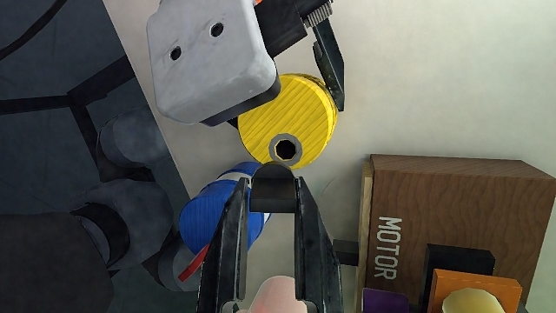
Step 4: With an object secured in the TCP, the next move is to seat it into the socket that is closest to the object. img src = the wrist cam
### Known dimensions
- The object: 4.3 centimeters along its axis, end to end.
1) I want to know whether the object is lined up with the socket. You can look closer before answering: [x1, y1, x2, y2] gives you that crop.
[230, 130, 330, 230]
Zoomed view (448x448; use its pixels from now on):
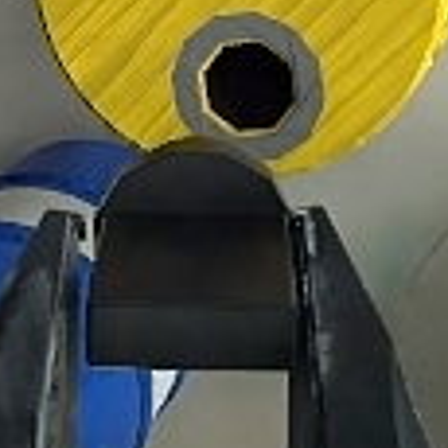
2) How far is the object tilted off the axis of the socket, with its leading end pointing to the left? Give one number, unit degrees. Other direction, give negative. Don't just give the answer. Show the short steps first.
Leading end at (198, 168)
30 mm back along its center line: (193, 276)
If it were straight, that would be at (122, 259)
The difference has a component of 68.2 px to the right
At about 9.29 px/mm, that's 68.2 / 9.29 = 7.3 mm
Its back end leans asin(7.3 / 30) = 14° that way, so its leading end points to the left
Final answer: 14
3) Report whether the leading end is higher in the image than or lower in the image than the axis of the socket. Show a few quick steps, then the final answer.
Leading end at (198, 168), socket at (247, 88)
Gap along the axis ≈ 24.0 mm
Pushed straight in, it lands at (242, 115)
Its miss has a component of 27.2 px toward the bottom of the picture
Scale that way ≈ 6.7 px/mm
Offset = 27.2 / 6.7 = 4.1 mm
Final answer: lower
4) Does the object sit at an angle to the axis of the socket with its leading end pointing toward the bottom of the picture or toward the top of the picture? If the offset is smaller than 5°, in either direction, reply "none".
none
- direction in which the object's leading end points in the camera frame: [0.01, -0.33, 0.94]
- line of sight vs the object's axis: 22°
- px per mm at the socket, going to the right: 6.8
